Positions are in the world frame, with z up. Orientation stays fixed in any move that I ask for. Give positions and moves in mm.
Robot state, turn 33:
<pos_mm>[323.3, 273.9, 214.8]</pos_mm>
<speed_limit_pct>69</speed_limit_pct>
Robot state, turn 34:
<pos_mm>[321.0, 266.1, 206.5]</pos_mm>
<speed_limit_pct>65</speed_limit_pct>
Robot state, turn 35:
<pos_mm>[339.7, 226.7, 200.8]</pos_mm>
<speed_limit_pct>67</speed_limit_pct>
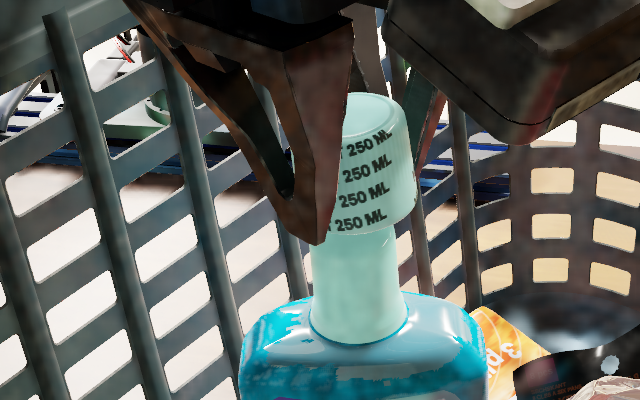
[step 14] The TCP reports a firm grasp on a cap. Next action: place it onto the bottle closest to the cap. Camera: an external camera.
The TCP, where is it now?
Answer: [339.7, 226.7, 200.8]
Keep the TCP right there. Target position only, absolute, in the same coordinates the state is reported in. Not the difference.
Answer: [339.7, 226.7, 200.8]
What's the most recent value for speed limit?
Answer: 67%
